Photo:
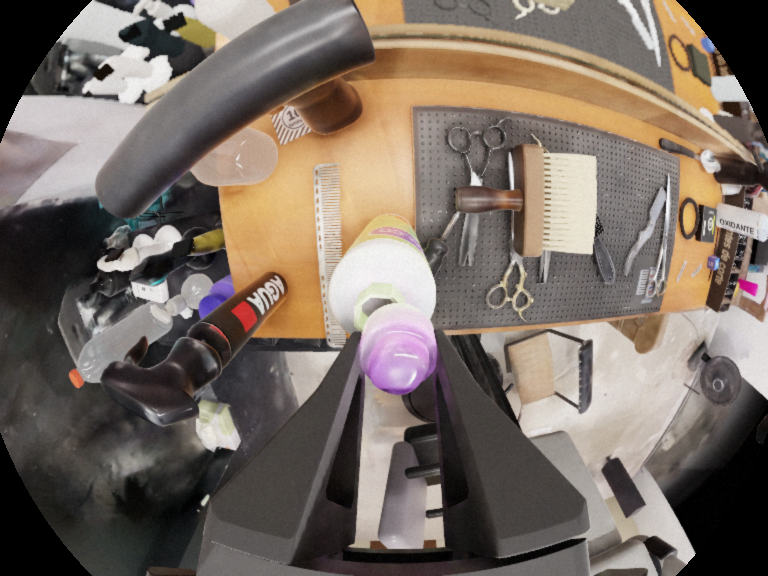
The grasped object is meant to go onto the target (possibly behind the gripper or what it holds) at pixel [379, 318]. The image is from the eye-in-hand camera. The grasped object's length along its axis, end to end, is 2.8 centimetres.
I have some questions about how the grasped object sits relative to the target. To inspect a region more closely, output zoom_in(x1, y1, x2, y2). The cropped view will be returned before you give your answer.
zoom_in(330, 280, 470, 420)
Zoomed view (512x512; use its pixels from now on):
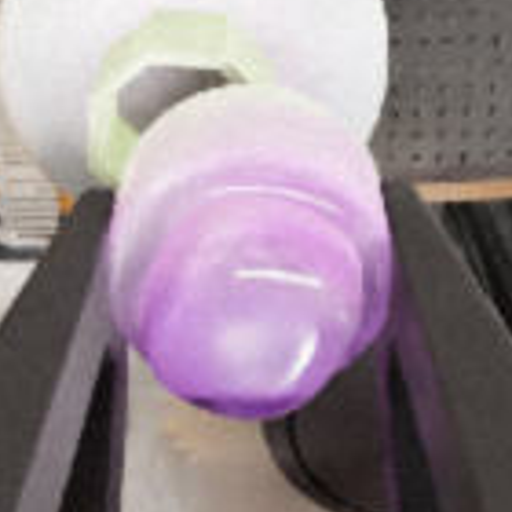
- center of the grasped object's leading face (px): (250, 198)
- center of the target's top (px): (180, 141)
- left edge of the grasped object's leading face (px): (122, 190)
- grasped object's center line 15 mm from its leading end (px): (248, 275)
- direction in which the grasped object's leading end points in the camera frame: [0.06, -0.33, 0.94]
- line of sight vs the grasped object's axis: 28.9°
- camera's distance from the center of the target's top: 11.6 cm
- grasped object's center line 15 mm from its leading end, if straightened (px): (251, 276)
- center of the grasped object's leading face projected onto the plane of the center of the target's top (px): (250, 167)
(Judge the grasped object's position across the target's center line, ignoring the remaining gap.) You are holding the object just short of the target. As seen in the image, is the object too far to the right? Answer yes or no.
Yes
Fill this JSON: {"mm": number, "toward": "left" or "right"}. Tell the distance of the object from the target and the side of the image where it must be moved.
{"mm": 8.0, "toward": "left"}
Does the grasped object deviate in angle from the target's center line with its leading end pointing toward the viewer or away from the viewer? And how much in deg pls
0.4° away
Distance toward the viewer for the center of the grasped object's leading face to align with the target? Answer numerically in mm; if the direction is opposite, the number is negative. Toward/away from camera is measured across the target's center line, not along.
2.9
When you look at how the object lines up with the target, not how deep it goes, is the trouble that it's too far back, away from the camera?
Yes
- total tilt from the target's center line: 1.1°
